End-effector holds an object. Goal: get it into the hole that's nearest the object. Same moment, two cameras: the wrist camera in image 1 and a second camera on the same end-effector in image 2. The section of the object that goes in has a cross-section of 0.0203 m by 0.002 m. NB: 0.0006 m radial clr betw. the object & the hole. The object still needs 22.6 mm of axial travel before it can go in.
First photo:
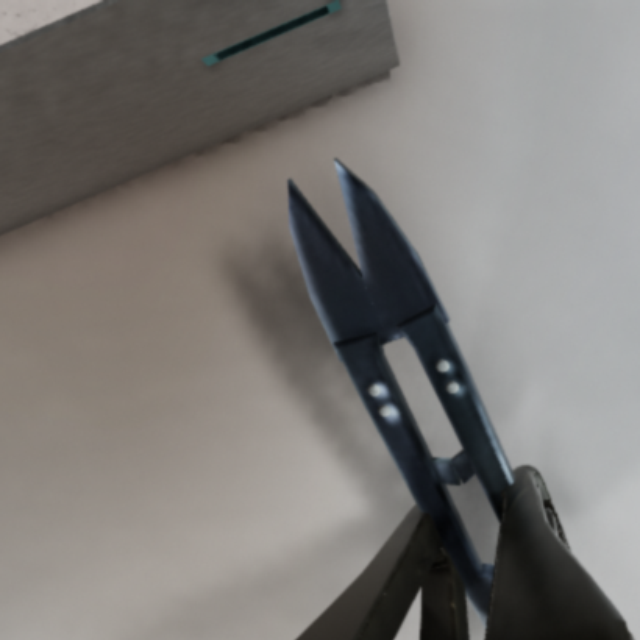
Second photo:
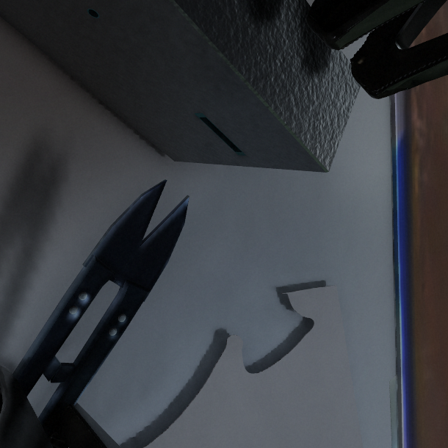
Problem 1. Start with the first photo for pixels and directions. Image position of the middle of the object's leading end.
(311, 168)
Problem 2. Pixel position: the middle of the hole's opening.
(272, 33)
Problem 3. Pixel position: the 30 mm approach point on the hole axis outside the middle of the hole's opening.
(340, 195)
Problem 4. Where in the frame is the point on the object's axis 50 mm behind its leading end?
(422, 397)
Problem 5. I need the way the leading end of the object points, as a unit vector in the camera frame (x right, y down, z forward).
[-0.39, -0.86, -0.34]
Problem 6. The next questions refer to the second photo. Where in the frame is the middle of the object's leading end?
(177, 187)
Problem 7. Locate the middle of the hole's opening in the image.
(221, 135)
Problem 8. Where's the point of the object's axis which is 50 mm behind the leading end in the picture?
(90, 320)
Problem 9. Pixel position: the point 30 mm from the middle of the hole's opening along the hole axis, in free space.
(184, 214)
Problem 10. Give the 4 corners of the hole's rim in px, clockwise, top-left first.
(198, 117), (205, 117), (242, 152), (235, 151)
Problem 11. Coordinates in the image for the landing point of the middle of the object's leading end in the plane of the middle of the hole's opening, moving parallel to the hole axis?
(204, 129)
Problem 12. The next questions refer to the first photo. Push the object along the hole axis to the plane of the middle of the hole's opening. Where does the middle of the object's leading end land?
(261, 50)
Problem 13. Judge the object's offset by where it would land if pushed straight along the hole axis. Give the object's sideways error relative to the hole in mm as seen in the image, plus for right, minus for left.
-2.9 mm
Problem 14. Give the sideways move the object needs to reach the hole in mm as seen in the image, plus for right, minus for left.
+2.9 mm
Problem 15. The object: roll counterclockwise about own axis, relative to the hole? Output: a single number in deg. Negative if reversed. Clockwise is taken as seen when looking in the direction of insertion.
13.3
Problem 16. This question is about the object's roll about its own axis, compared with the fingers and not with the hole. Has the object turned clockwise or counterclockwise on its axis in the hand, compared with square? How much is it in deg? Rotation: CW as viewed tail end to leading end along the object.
Counterclockwise, 1.2°
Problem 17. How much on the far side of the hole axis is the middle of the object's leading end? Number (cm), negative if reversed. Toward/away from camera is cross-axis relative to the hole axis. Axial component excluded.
0.52
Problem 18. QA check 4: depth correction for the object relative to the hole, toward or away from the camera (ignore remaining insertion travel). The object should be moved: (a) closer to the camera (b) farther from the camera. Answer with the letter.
a
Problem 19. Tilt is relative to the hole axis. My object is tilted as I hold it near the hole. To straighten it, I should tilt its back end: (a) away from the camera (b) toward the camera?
b
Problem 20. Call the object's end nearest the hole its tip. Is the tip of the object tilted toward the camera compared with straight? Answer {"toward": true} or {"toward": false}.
{"toward": true}
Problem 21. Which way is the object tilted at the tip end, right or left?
Left
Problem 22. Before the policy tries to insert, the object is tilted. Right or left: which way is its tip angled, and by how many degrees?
Left, 2.7 degrees
